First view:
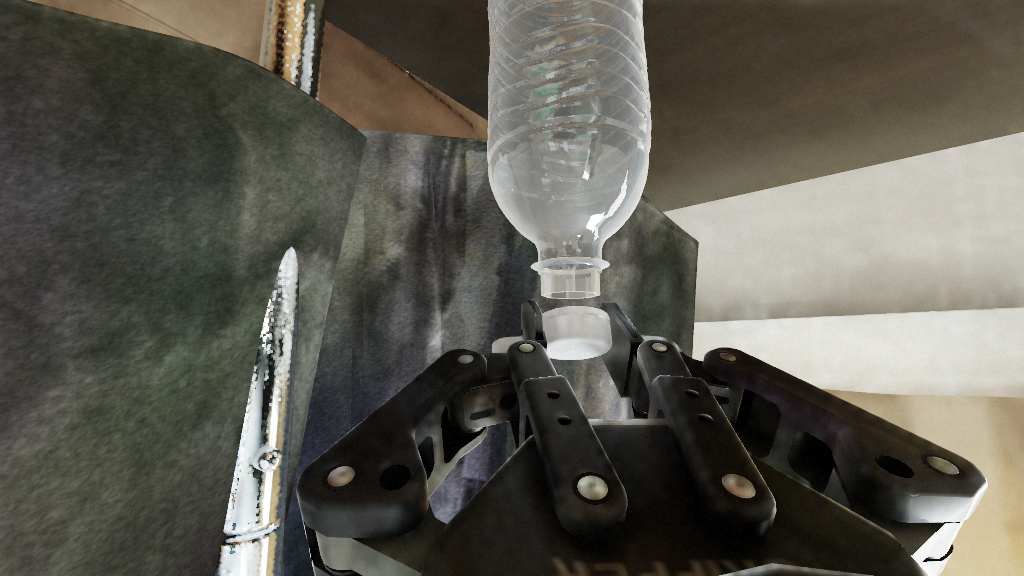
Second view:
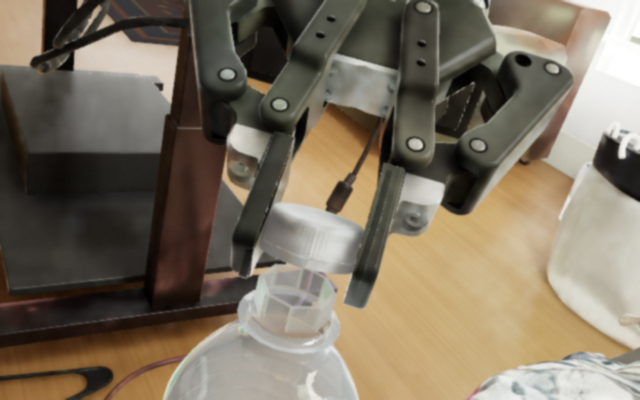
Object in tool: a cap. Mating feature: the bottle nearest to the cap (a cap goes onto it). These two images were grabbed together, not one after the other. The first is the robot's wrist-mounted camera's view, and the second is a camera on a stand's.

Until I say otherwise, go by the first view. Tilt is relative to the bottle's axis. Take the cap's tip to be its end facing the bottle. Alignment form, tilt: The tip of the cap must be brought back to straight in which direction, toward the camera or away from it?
The tip must be brought back 17.4° toward the camera.
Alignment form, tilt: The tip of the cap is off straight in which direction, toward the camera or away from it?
The tip is off straight by 17.4° away from the camera.
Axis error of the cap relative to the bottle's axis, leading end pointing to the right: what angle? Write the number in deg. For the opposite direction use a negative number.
-2.9
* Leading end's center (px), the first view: (572, 320)
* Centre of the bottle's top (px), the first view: (570, 295)
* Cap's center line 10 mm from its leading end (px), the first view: (574, 344)
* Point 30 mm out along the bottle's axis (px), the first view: (572, 372)
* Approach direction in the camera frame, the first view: [0.00, -0.99, 0.16]
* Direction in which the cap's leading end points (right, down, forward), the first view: [-0.01, -0.89, 0.45]
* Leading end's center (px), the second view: (306, 256)
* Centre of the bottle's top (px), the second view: (298, 285)
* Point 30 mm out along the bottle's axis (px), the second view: (321, 195)
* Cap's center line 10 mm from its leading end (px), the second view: (316, 223)
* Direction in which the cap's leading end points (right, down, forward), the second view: [-0.26, 0.96, 0.14]
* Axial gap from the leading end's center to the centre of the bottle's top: 10.1 mm
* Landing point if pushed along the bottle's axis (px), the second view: (299, 285)
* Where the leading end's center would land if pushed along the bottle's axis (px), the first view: (571, 295)
